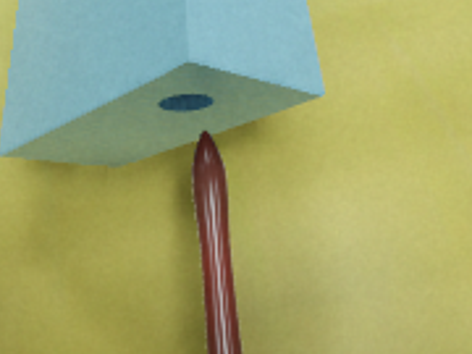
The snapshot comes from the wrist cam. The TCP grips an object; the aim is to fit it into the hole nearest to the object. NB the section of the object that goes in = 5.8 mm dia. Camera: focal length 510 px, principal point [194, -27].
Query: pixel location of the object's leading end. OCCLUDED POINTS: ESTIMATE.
[204, 129]
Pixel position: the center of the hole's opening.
[186, 103]
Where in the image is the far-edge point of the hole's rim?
[187, 111]
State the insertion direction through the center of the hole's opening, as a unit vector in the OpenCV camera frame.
[-0.06, -0.85, 0.52]
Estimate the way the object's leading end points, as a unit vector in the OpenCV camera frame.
[-0.08, -0.86, 0.50]
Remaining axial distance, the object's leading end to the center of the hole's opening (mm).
4 mm
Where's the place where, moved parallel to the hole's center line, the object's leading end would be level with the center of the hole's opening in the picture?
[202, 104]
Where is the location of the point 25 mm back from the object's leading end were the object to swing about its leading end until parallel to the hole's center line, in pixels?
[217, 304]
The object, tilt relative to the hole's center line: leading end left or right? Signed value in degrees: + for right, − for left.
-1.1
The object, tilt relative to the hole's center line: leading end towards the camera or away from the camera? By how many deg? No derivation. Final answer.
towards, 1.5 deg
